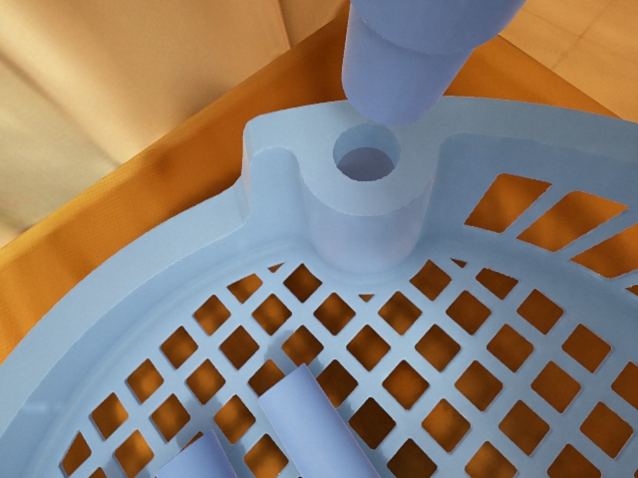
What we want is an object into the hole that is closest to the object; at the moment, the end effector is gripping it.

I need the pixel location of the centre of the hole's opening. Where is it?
[366, 151]

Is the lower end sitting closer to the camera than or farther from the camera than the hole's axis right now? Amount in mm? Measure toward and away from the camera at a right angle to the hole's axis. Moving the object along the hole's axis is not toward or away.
closer, 5.2 mm

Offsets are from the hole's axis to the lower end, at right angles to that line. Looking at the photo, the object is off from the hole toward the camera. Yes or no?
Yes

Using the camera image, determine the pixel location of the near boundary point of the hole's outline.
[363, 181]

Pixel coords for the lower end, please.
[391, 80]

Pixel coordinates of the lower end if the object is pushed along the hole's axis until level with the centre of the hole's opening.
[378, 168]

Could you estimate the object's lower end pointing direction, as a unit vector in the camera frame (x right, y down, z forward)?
[-0.01, 0.12, 0.99]

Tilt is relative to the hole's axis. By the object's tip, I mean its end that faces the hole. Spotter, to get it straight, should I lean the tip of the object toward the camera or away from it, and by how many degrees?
Toward the camera, 9.1°

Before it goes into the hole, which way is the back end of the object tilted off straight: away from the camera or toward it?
The back end is tilted 9.1° toward the camera.

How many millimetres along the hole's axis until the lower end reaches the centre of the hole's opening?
30.9 mm

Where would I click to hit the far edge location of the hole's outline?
[369, 123]

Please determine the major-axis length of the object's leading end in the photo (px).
100 px

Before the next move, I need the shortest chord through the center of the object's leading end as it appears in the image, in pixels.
92 px

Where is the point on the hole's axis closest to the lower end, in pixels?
[371, 58]

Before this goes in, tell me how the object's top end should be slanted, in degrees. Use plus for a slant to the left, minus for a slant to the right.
+8.5°

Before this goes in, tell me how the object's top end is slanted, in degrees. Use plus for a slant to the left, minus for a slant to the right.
-8.5°

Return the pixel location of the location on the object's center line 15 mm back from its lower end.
[419, 8]

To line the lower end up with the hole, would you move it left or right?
left

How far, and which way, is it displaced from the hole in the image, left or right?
3.9 mm right
